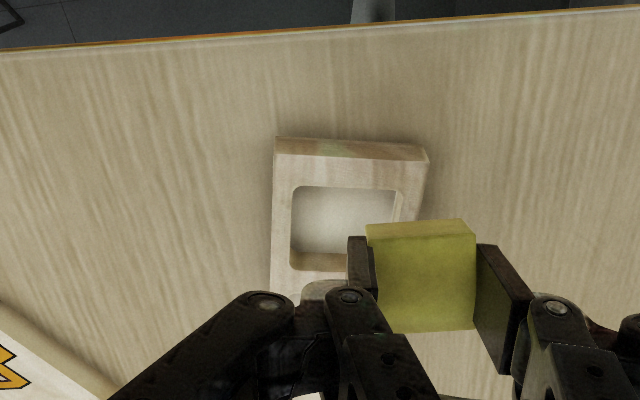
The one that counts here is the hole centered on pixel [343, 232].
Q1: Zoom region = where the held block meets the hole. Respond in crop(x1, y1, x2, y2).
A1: crop(230, 30, 570, 370)
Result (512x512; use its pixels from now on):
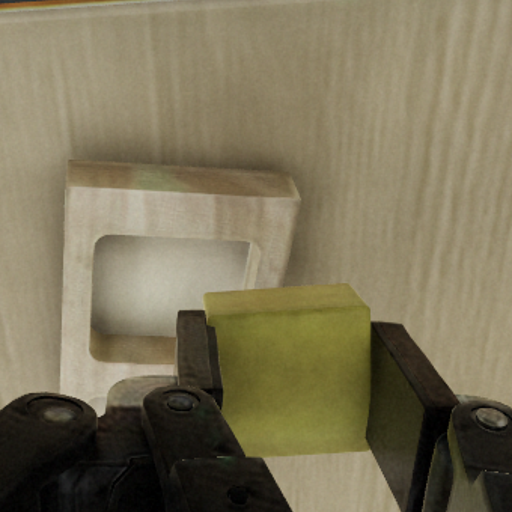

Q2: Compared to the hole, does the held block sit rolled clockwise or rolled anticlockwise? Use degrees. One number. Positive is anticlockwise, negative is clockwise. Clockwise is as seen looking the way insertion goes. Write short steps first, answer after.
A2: Across its leading end, its midline runs from (205, 359) to (351, 349)
Matched to the hole, that would run from (206, 348) to (350, 360)
So it's rolled about 9° anticlockwise
So: 9

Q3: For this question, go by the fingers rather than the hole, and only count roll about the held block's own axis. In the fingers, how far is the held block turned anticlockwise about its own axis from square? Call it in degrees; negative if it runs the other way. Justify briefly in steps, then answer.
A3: Across its leading end, its midline runs from (205, 359) to (351, 349)
Square in the fingers, that would run from (206, 350) to (351, 358)
So it's rolled about 7° anticlockwise
So: 7

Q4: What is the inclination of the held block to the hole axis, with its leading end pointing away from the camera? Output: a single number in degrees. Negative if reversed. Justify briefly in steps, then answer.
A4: If it were straight, the held block would be seen about 41° from end-on
It's seen about 23° from end-on
Its back end leans 41 - 23 = 18° nearer to the camera, so its leading end points further from the camera
So: 18

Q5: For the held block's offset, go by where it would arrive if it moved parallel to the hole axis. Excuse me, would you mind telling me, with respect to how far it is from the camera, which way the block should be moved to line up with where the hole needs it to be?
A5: Farther from the camera

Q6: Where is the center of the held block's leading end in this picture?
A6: (278, 354)

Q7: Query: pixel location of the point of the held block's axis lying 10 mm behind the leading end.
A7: (285, 372)

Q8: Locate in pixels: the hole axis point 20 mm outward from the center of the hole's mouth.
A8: (177, 356)

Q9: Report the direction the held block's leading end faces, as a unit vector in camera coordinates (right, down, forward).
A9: [0.02, -0.25, 0.97]

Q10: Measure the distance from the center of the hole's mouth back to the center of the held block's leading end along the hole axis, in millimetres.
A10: 27.6

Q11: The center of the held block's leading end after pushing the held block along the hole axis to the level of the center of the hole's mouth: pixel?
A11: (257, 281)

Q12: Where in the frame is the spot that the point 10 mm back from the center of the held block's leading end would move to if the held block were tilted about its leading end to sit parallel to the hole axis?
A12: (287, 385)

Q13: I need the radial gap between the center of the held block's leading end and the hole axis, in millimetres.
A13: 22.0
